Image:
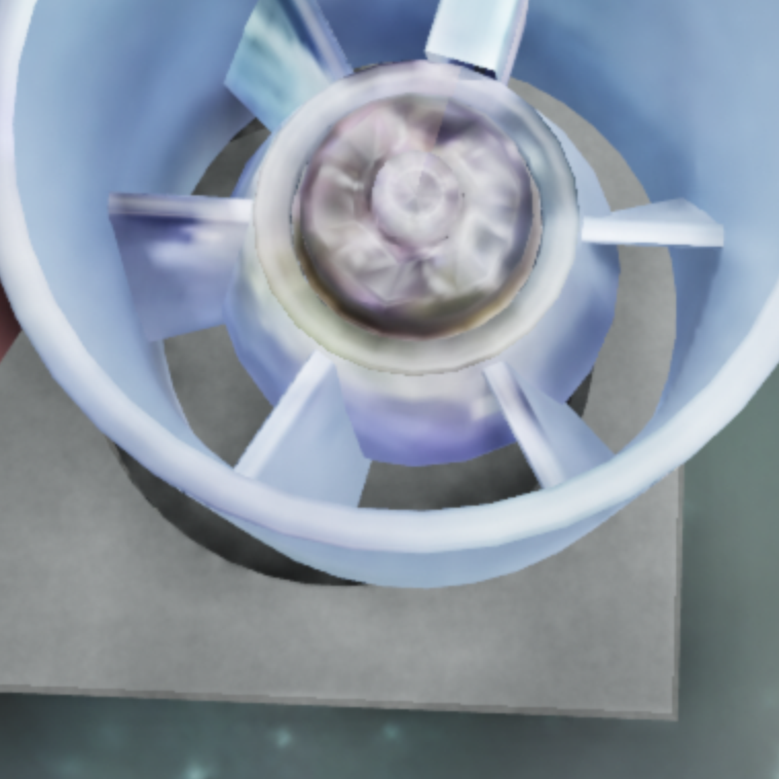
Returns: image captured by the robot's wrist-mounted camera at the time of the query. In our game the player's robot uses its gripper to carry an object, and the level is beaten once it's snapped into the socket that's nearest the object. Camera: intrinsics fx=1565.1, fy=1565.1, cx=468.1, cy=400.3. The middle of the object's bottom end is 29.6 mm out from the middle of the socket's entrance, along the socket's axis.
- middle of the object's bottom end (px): (419, 305)
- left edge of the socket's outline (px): (81, 322)
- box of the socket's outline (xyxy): [80, 81, 595, 586]
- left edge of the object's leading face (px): (137, 304)
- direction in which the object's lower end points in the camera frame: [-0.02, 0.17, 0.99]
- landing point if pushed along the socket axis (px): (399, 357)
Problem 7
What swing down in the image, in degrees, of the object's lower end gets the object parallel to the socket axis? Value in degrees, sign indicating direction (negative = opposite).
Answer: -1
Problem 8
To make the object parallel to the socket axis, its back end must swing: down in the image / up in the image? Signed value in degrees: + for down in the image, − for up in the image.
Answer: 1
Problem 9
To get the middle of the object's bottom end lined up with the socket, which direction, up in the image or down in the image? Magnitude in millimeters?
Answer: up, 3.4 mm
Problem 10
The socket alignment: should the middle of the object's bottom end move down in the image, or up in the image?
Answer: up
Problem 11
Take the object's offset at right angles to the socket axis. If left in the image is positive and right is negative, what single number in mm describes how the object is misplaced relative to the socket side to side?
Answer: -6.7 mm
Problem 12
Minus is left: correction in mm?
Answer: -6.7 mm
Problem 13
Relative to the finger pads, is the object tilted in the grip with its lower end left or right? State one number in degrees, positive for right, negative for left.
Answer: 0
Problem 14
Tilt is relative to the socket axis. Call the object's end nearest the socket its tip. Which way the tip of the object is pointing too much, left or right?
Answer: It points too much to the right.
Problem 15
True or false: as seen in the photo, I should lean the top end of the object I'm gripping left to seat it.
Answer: False
